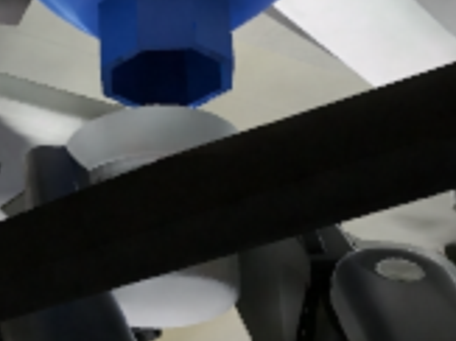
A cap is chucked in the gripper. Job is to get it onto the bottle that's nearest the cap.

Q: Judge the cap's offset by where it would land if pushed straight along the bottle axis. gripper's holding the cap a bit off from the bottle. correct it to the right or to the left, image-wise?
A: to the right

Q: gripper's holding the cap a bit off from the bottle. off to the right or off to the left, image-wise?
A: to the left

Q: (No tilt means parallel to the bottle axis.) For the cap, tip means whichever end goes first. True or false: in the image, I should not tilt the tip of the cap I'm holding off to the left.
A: True

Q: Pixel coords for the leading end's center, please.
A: x=152, y=148

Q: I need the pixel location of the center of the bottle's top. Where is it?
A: x=166, y=79

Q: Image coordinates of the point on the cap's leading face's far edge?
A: x=155, y=188

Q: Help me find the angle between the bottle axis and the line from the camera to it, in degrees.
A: 59°

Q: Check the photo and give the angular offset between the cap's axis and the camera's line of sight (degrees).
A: 61°

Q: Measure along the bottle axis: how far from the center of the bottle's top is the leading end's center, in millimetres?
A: 10 mm

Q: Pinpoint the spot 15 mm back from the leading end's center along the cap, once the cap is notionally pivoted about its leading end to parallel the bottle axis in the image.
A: x=158, y=246
